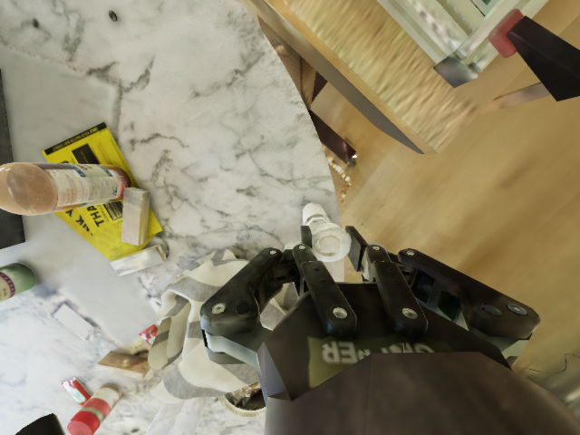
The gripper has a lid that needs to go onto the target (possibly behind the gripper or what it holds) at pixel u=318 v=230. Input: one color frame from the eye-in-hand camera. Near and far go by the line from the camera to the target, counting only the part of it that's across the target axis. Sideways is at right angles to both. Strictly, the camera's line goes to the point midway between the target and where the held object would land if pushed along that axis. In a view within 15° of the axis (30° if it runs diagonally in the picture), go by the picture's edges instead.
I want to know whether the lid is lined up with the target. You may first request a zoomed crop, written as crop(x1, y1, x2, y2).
crop(270, 190, 370, 290)
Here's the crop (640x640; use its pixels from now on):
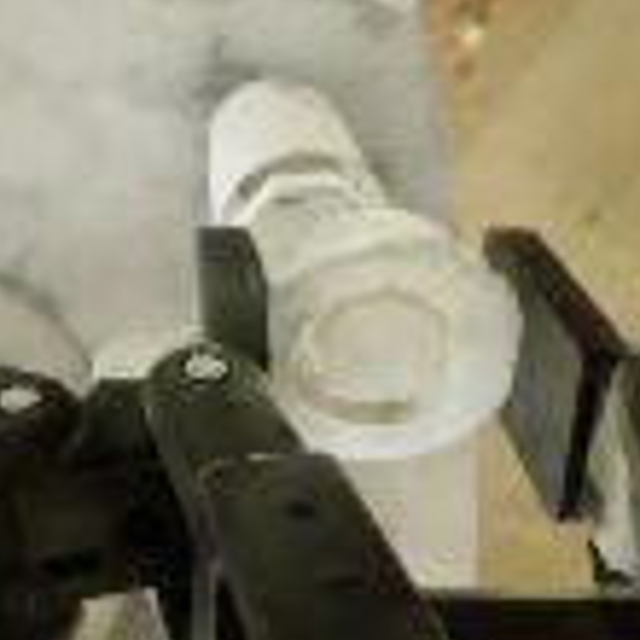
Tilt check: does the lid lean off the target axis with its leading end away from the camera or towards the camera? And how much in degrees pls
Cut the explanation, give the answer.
18 degrees towards
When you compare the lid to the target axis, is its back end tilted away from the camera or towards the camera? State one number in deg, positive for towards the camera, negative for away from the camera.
-18
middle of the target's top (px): [310, 257]
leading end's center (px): [367, 297]
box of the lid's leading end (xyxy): [259, 208, 476, 379]
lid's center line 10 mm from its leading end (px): [379, 347]
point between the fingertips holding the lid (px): [358, 288]
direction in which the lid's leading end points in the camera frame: [0.01, -0.54, 0.84]
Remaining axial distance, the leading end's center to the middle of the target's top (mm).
Hard to tell from this far: roughly 10 to 30 mm. A closer look would settle it.
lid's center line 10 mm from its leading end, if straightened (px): [378, 324]
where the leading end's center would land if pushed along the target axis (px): [347, 248]
